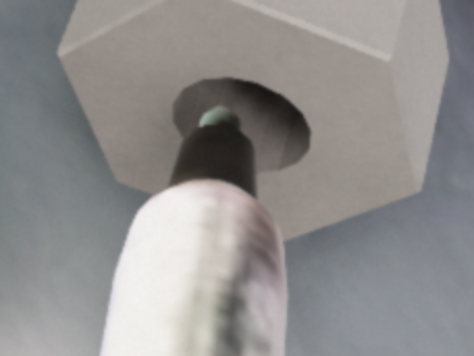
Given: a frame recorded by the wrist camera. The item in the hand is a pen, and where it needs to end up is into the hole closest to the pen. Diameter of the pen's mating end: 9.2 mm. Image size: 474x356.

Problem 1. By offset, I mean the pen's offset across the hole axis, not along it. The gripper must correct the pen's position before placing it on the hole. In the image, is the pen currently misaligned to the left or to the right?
To the left
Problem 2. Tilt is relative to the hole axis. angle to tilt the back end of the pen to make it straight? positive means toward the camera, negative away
-12°
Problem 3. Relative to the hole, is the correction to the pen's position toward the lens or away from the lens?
Away from the lens
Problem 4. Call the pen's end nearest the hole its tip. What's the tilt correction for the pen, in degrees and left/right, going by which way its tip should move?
7° right
